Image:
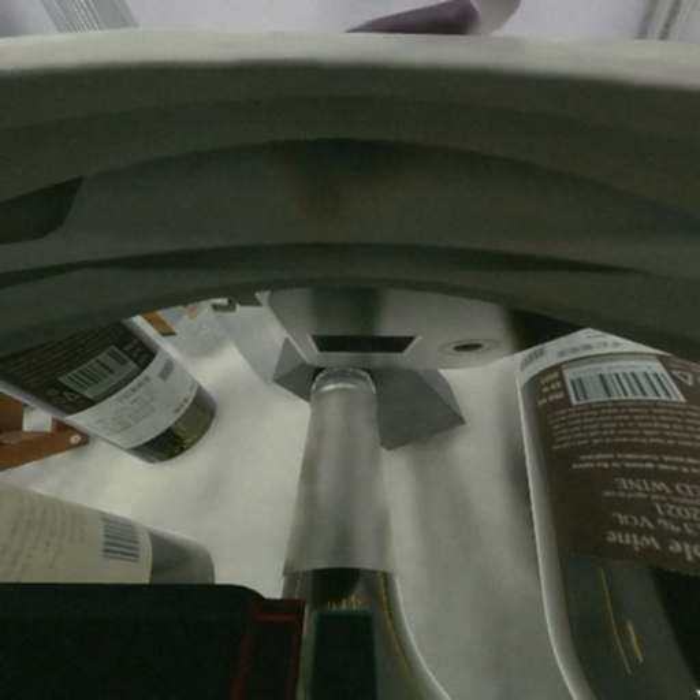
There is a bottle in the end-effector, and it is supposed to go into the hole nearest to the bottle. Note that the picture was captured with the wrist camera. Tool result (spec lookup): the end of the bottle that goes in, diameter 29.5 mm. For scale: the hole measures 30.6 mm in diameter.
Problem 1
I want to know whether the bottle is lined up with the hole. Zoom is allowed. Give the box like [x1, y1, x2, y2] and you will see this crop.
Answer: [180, 250, 500, 570]
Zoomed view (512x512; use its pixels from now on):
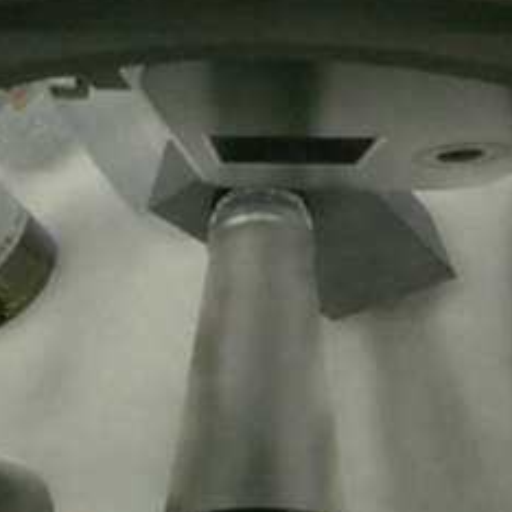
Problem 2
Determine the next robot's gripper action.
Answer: Swing the bottle's tail end 5° away from the viewer, pivoting on its leading end. Then guide it straight in.
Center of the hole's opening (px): (260, 208)
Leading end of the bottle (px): (261, 215)
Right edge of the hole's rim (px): (310, 208)
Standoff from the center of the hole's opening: 2.9 mm
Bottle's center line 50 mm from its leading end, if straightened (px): (260, 409)
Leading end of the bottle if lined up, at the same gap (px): (260, 216)
